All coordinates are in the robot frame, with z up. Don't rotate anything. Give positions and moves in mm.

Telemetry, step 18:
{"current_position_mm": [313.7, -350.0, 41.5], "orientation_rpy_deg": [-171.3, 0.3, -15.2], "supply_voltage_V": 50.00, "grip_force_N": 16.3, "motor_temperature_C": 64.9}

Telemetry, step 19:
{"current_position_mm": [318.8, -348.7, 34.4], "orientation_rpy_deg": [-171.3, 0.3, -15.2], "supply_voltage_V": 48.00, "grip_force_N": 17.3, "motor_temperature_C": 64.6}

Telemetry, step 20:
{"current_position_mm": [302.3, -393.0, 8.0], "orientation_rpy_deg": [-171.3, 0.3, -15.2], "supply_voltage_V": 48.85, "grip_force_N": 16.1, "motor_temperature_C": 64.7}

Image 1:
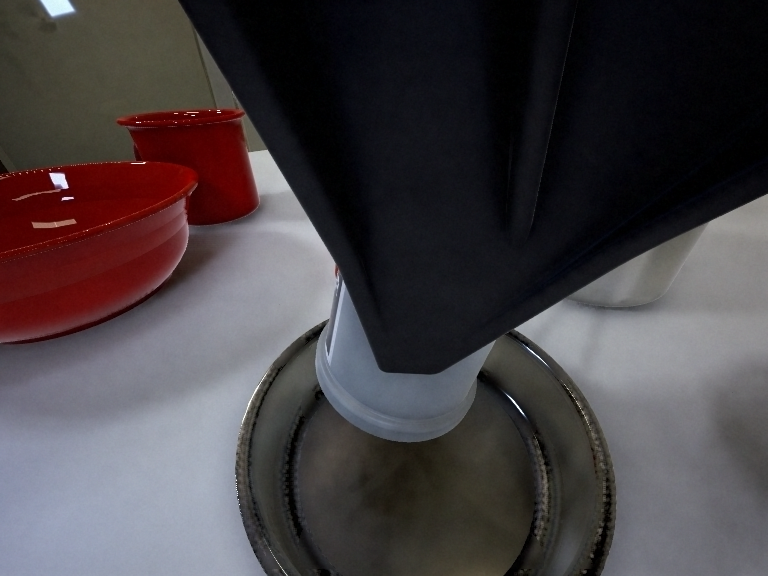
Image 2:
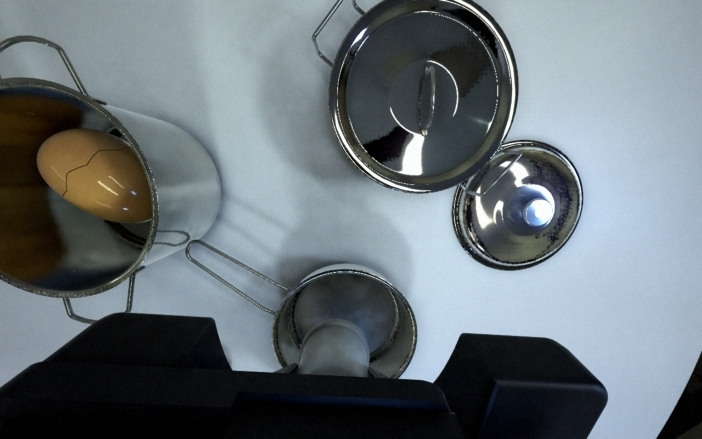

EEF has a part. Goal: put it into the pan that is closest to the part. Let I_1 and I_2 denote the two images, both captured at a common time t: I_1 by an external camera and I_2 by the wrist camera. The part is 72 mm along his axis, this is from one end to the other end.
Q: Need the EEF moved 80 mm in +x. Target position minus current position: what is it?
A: [80.0, 0.0, 0.0]
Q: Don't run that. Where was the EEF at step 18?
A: [313.7, -350.0, 41.5]
